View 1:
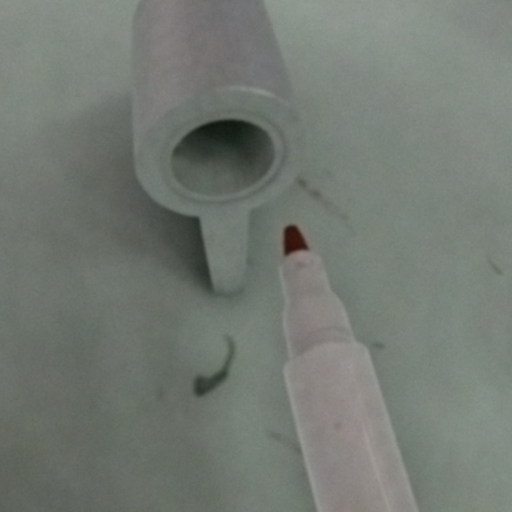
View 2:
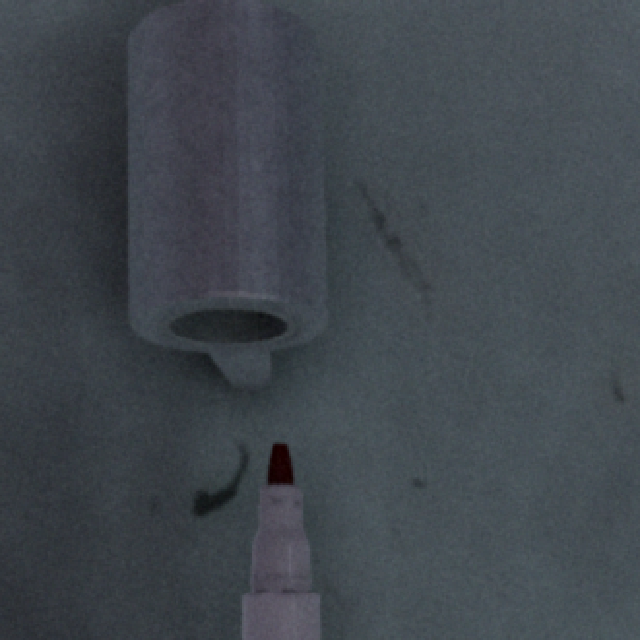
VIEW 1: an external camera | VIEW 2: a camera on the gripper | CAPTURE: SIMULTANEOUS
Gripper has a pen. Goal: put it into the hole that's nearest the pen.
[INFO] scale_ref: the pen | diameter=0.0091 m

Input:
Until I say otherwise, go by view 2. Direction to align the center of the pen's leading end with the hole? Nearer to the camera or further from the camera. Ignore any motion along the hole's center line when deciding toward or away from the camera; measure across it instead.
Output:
Further

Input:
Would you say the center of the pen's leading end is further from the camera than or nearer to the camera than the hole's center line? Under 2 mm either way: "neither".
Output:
Nearer

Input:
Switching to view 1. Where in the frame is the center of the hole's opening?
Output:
(223, 159)

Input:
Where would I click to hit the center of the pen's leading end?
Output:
(290, 227)

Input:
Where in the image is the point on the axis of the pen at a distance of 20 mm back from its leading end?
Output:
(330, 377)

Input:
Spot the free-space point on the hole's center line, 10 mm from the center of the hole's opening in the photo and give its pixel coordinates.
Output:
(233, 213)

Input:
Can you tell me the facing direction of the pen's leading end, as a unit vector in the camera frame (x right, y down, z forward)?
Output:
[-0.27, -0.84, 0.47]

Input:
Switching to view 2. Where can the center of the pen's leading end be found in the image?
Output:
(280, 443)

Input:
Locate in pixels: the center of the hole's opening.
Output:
(228, 327)

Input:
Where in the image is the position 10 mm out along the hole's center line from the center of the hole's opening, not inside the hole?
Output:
(230, 407)

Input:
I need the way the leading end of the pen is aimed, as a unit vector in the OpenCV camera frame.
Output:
[-0.01, -1.00, 0.10]

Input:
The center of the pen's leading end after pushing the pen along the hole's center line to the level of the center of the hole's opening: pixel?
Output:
(277, 321)

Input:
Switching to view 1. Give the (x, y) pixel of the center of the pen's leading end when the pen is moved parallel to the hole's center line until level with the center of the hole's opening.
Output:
(267, 143)

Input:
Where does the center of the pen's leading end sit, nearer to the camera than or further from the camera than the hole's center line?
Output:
Nearer

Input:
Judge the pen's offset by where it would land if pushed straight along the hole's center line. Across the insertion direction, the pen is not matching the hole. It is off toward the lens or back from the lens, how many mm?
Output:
Toward the lens, 1.0 mm.
